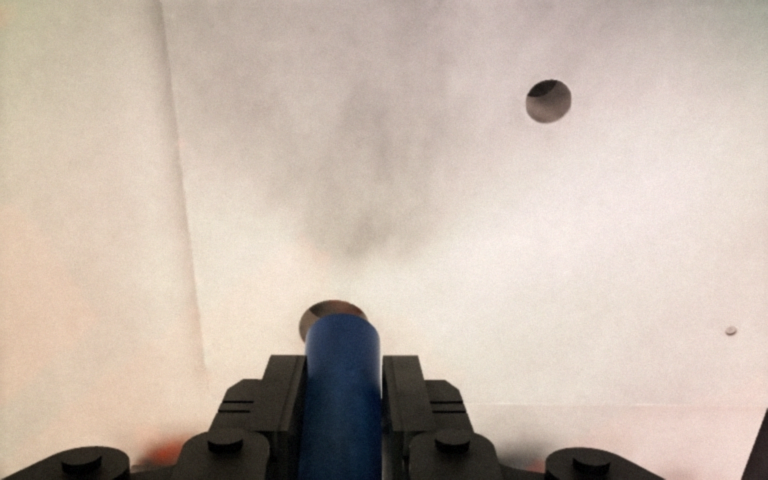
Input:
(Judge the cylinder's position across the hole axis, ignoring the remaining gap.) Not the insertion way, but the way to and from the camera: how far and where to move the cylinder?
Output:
11 mm farther from the camera
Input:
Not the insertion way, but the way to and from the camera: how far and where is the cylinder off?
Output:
11 mm too close to the camera
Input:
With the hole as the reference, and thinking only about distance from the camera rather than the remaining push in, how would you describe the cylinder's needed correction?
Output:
Further from the camera
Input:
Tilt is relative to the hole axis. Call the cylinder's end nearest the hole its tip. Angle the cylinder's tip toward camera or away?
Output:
away
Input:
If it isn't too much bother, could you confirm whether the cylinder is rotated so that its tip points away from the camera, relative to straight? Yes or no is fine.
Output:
No
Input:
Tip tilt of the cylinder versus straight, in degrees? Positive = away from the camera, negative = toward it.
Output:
-3°
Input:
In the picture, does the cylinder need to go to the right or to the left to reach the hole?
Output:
It needs to go to the left.
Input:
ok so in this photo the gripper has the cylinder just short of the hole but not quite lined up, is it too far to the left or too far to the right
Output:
too far to the right
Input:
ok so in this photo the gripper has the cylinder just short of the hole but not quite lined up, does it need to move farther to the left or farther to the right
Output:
farther to the left
